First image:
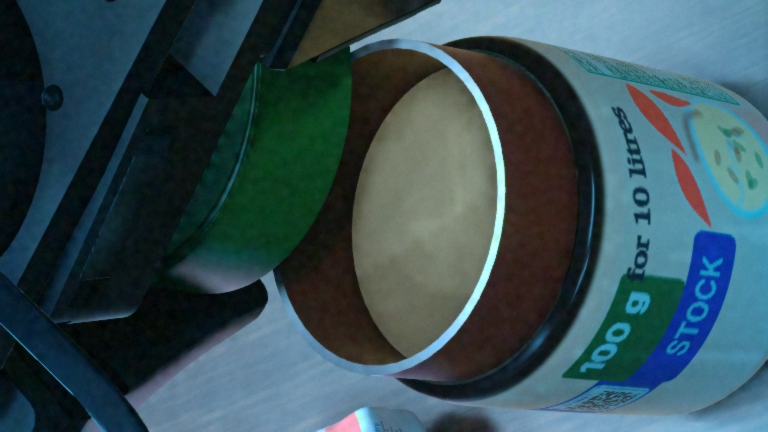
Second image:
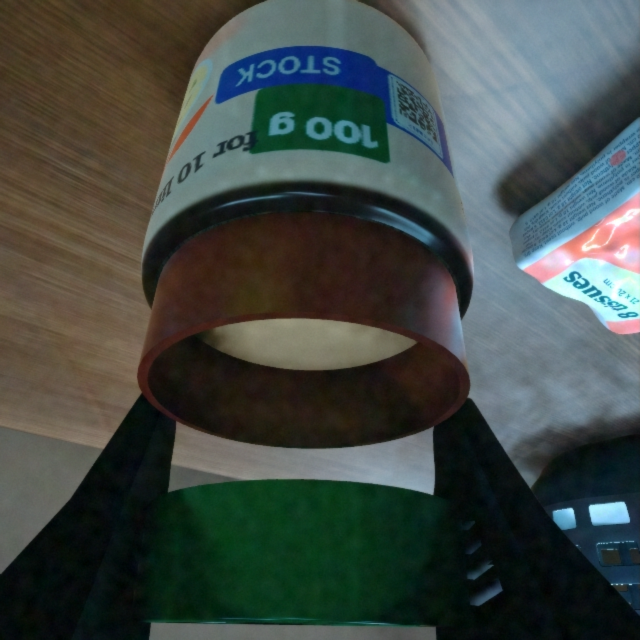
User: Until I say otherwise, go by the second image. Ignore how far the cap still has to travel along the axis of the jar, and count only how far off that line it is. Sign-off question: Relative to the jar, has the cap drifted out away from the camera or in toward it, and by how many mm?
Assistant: Out away from the camera, 32 mm
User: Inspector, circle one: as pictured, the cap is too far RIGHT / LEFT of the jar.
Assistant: Right
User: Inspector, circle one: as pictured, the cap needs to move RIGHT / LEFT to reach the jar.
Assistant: Left
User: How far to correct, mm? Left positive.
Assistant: 1 mm
